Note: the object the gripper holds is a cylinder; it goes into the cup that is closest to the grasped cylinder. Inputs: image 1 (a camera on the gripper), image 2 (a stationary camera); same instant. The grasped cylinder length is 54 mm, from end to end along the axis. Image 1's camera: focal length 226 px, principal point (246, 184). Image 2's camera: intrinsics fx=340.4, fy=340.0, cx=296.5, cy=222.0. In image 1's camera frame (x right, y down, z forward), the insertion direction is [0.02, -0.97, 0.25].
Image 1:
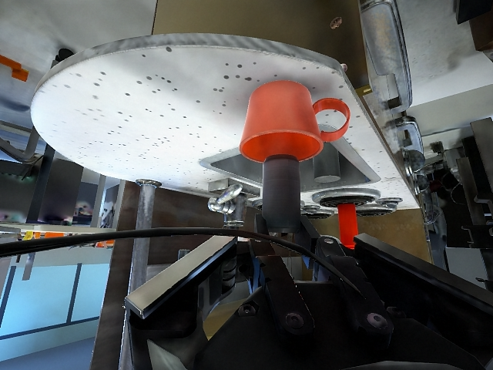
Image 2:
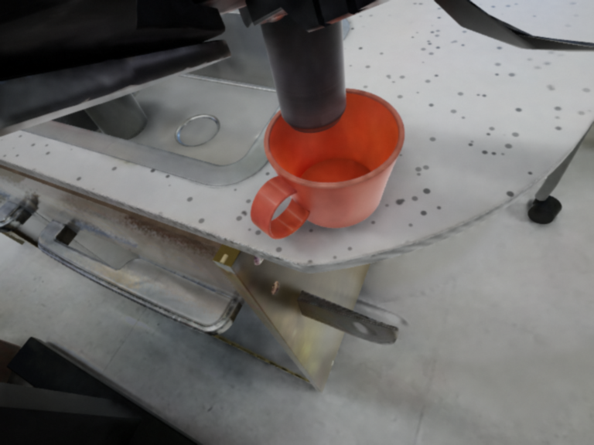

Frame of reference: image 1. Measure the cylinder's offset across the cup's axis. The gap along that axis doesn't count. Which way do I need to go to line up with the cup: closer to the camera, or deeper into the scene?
Closer to the camera.

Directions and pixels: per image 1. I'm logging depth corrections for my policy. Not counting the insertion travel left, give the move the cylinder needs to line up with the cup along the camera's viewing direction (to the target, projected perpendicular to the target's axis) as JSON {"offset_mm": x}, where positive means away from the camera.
{"offset_mm": -11.4}

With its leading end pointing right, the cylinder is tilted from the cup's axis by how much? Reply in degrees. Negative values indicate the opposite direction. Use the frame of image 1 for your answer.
1

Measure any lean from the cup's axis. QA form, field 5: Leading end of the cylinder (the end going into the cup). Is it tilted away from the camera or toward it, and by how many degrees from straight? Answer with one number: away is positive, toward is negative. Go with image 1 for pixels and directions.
-3°

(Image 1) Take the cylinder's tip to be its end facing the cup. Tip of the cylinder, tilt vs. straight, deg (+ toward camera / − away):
3°
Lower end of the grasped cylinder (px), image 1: (281, 159)
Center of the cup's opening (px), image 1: (280, 150)
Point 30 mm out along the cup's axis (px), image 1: (280, 191)
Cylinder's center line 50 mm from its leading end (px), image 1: (281, 226)
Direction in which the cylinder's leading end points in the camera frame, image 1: [0.03, -0.98, 0.20]
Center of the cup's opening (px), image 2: (332, 131)
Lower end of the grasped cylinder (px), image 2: (314, 114)
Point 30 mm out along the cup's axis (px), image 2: (327, 65)
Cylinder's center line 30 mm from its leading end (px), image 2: (304, 45)
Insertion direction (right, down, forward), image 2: [0.14, 0.54, 0.83]
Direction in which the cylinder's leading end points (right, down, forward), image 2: [0.16, 0.58, 0.80]
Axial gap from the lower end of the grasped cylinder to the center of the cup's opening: 2.2 mm
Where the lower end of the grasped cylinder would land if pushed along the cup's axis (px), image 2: (314, 118)
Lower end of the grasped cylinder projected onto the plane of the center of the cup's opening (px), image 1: (281, 156)

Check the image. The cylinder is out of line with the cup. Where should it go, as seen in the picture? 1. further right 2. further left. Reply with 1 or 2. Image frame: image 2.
1

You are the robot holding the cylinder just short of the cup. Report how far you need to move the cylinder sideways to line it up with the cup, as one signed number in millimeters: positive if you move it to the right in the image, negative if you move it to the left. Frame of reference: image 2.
+6.6 mm

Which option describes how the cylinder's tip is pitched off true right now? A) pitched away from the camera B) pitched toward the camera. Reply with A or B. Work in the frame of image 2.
B

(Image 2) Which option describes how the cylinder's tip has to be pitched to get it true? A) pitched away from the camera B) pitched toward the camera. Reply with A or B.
A

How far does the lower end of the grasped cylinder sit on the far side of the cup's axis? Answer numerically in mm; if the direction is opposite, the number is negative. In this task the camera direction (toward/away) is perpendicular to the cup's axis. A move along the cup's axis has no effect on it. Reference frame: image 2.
9.3

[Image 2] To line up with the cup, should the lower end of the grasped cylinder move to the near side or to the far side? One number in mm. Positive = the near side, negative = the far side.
9.3
